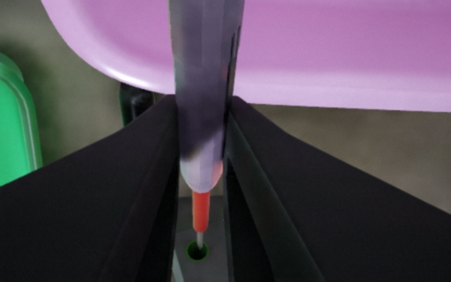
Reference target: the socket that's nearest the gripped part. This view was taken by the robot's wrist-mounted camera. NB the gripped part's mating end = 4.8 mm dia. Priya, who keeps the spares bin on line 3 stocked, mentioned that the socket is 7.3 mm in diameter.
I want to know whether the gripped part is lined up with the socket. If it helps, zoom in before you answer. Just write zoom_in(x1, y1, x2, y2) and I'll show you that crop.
zoom_in(140, 182, 240, 282)
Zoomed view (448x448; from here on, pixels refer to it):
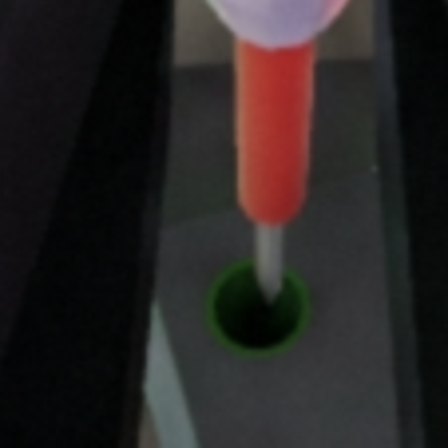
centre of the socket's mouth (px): (258, 307)
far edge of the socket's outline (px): (261, 265)
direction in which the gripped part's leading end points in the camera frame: [-0.05, 0.52, 0.85]
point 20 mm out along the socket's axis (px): (264, 204)
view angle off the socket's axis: 22°
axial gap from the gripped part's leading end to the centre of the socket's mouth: 0.0061 m
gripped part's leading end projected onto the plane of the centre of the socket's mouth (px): (267, 326)
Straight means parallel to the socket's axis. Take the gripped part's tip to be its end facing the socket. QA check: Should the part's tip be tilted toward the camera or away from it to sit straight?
The tip should be tilted 3° toward the camera.
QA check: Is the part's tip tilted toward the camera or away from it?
The tip is tilted 3° away from the camera.
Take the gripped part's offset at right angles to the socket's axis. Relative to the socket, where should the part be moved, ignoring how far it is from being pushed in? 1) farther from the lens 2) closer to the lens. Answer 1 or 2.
1
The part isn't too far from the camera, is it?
No, it isn't.
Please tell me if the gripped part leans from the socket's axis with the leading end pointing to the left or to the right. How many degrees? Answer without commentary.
right, 1°
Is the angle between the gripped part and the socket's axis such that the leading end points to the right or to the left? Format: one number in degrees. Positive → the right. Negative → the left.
1
